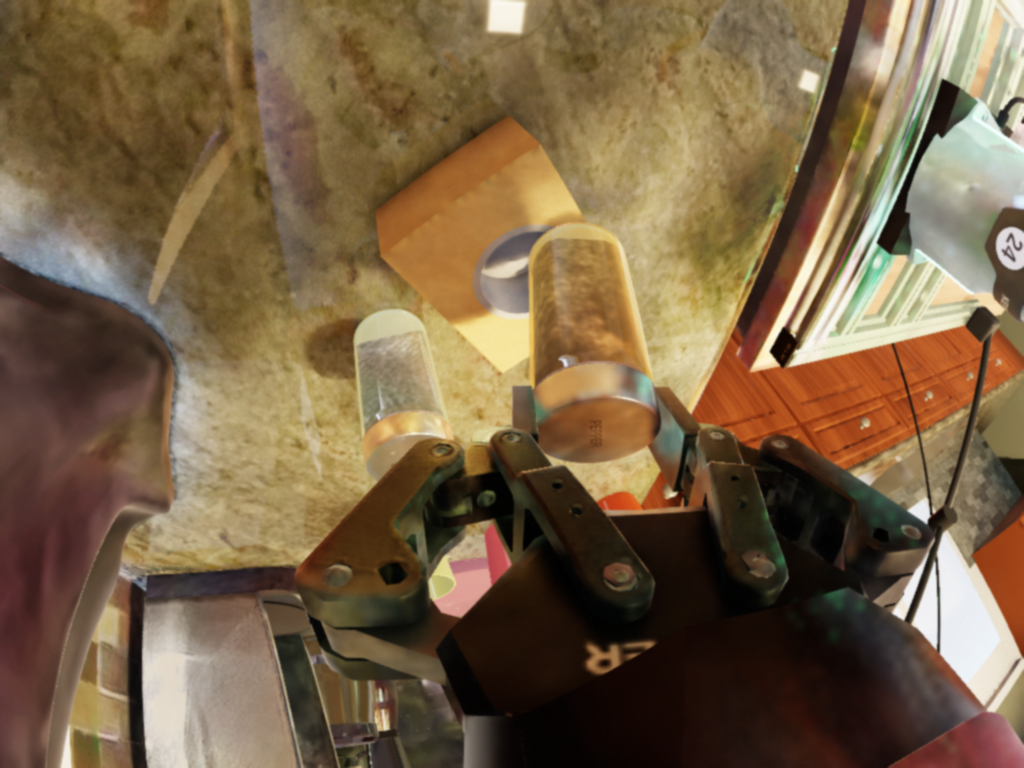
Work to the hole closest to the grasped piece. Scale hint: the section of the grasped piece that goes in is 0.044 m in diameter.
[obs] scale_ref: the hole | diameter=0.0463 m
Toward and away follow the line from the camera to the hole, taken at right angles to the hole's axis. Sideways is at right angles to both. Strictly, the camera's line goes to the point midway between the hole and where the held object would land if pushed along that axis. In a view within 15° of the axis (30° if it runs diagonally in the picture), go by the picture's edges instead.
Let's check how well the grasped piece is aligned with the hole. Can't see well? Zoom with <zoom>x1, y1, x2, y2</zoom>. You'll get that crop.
<zoom>390, 60, 790, 460</zoom>
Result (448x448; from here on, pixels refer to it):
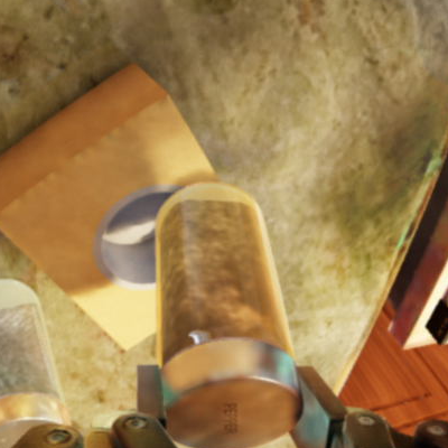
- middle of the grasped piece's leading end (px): x=209, y=223
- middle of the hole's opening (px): x=155, y=240
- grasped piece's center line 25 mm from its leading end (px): x=214, y=264
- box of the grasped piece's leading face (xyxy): [157, 180, 261, 261]
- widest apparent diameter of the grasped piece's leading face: 104 px
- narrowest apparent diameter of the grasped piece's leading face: 81 px
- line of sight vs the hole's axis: 39°
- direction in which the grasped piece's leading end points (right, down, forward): [0.02, -0.80, 0.60]
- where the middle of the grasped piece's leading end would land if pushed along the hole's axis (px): x=202, y=214
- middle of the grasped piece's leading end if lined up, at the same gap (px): x=160, y=249
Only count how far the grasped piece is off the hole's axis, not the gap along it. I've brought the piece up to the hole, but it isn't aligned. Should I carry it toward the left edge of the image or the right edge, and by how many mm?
The left edge, 22.7 mm
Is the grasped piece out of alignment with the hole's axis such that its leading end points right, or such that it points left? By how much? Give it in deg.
18° right
